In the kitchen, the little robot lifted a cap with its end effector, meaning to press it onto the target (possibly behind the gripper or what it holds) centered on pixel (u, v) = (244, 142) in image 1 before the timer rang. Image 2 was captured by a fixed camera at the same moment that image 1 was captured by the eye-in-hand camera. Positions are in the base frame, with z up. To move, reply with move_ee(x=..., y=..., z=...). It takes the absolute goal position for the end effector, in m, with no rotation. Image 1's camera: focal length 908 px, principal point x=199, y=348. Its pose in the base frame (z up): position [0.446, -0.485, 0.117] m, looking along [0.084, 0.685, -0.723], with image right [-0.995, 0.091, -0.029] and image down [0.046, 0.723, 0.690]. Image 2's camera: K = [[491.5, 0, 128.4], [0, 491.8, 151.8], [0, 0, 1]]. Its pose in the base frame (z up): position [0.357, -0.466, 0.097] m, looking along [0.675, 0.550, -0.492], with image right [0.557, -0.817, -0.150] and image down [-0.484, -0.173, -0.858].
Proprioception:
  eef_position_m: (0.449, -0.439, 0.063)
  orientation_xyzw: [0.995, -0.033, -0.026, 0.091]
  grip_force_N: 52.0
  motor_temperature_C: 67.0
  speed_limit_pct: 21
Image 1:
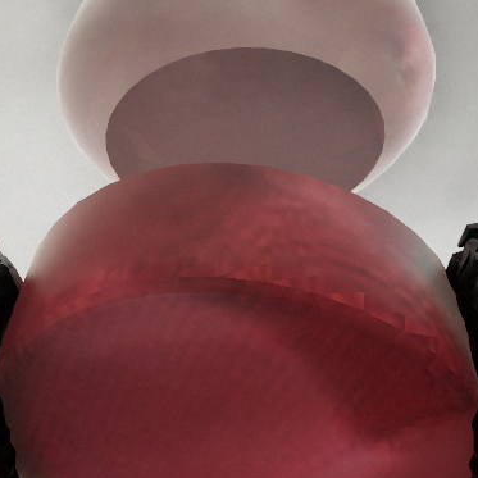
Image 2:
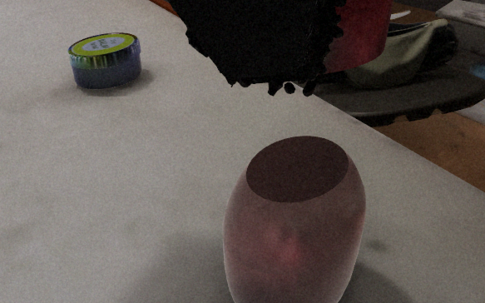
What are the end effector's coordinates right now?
(0.449, -0.439, 0.063)
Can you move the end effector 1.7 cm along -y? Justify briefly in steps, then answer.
Now at (0.449, -0.439, 0.063)
Move by (0.000, -0.017, 0.000)
x: 0.449 + 0.000 = 0.449
y: -0.439 - 0.017 = -0.456
z: 0.063 + 0.000 = 0.063
Answer: move_ee(x=0.449, y=-0.456, z=0.063)
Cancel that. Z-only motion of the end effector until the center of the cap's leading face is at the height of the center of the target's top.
move_ee(x=0.449, y=-0.439, z=0.036)
